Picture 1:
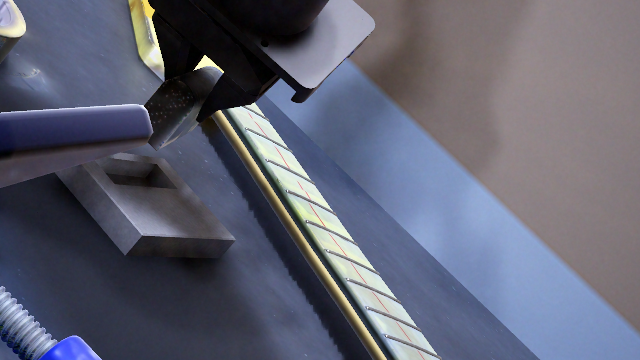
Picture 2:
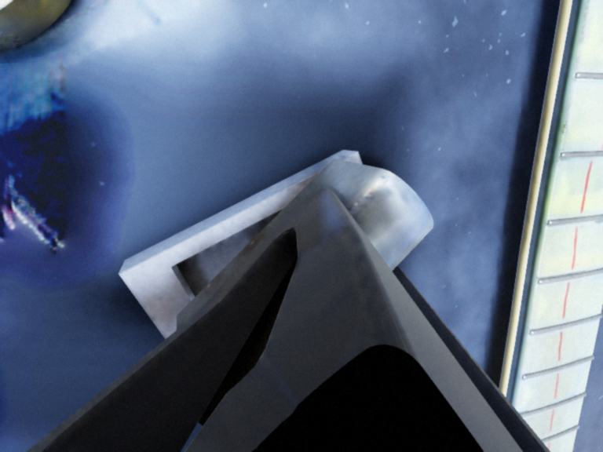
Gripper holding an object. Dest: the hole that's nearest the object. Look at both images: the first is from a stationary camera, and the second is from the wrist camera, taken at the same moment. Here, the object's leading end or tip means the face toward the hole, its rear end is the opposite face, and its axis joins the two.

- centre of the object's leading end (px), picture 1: (161, 128)
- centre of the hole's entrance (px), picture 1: (136, 173)
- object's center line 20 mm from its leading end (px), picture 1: (185, 100)
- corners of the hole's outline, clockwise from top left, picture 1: (89, 155), (156, 164), (180, 190), (114, 184)
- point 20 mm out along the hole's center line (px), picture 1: (160, 145)
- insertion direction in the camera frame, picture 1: [-0.64, 0.72, 0.25]
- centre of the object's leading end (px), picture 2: (278, 257)
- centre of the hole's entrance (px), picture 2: (265, 248)
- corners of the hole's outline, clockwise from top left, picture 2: (168, 267), (329, 184), (348, 231), (198, 314)
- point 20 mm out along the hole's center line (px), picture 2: (278, 267)
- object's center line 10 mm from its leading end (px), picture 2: (287, 270)
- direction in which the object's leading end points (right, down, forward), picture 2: [-0.31, -0.26, 0.92]
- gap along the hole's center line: 26.4 mm
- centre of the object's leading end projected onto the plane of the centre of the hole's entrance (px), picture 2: (260, 234)
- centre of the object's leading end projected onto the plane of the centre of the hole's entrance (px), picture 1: (130, 166)

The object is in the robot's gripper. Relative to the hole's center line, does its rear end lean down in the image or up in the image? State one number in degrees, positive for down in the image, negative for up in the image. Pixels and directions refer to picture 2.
1

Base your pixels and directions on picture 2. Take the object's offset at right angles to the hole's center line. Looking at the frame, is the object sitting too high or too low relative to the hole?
Too high

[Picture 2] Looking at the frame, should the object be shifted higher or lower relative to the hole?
Lower

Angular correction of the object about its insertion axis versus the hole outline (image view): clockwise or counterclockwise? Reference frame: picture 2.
clockwise

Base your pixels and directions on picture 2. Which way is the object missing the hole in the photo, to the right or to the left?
It's missing it to the left.

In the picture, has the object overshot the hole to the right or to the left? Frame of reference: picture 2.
It has overshot to the left.
